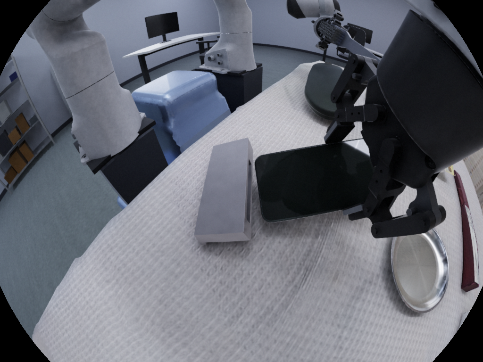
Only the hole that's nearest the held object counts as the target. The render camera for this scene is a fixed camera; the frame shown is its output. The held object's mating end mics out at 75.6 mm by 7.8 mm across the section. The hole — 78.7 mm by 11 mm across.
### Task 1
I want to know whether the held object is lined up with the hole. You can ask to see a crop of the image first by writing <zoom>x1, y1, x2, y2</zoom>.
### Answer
<zoom>220, 120, 420, 320</zoom>
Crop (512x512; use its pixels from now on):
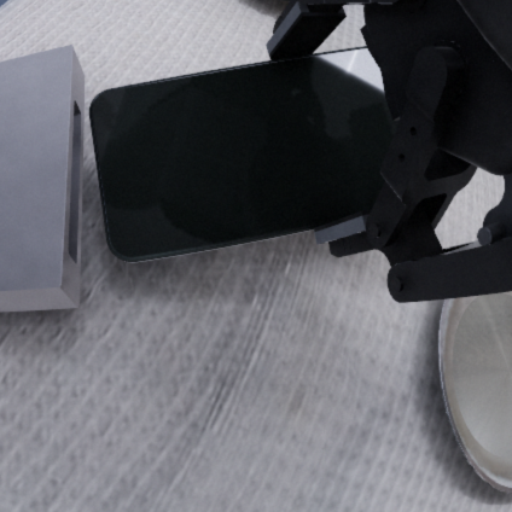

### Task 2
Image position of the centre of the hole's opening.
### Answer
(75, 173)

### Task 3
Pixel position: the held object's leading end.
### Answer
(98, 176)

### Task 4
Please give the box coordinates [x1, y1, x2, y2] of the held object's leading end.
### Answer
[86, 102, 109, 253]

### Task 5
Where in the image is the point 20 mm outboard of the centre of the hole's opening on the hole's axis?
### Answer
(122, 165)

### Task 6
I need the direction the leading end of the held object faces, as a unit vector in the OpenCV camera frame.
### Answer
[-0.97, 0.17, 0.18]

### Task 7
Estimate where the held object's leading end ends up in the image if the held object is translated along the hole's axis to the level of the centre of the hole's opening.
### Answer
(79, 179)

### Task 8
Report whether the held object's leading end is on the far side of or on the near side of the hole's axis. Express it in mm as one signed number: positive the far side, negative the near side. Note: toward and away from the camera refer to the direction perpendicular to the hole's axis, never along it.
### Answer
4.1

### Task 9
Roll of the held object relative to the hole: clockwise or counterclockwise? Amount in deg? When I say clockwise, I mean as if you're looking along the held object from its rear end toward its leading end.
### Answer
22° counterclockwise

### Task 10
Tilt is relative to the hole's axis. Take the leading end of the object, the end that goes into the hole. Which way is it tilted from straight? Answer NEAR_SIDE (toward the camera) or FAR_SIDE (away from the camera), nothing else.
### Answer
NEAR_SIDE

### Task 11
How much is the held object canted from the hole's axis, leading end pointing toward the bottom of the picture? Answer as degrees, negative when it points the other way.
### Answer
0
